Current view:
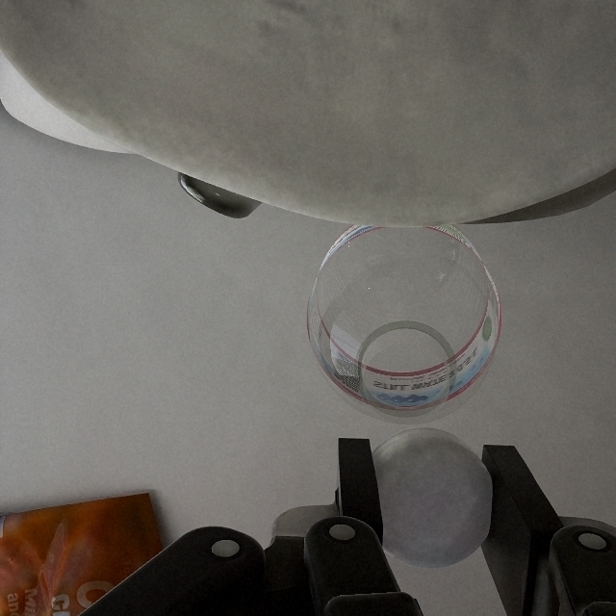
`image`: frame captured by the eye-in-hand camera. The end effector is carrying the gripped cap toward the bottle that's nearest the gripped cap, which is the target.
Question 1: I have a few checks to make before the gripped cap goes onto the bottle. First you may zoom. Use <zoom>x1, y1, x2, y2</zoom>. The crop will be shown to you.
<zoom>246, 246, 616, 616</zoom>
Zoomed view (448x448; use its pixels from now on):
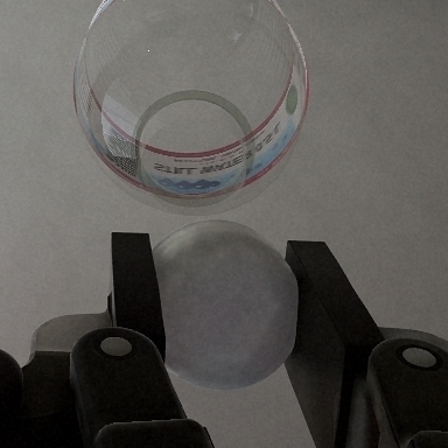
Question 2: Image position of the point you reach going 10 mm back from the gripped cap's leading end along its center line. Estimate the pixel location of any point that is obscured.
(221, 310)
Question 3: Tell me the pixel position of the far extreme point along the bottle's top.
(196, 215)
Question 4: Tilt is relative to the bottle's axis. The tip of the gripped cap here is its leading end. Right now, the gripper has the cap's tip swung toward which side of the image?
Left
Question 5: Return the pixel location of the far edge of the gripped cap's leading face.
(221, 371)
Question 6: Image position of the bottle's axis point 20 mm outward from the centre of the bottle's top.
(195, 205)
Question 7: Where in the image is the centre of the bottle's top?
(193, 167)
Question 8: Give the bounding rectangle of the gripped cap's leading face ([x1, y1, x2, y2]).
[136, 218, 291, 371]
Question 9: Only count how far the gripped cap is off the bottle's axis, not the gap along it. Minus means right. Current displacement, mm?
-2.2 mm
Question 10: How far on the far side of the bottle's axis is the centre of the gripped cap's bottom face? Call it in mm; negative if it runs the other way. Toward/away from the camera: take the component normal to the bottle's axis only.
12.9
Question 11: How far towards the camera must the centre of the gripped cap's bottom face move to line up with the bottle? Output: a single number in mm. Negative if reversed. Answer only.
12.9
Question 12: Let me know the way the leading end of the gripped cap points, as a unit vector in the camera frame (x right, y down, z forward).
[0.02, -0.02, 1.00]
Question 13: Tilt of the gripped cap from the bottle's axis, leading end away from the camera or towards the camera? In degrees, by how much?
Away, 13.9 degrees
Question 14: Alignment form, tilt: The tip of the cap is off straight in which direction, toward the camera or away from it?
The tip is off straight by 13.9° away from the camera.
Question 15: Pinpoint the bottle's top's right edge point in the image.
(247, 164)
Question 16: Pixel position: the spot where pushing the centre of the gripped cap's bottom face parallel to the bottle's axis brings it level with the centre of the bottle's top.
(207, 222)
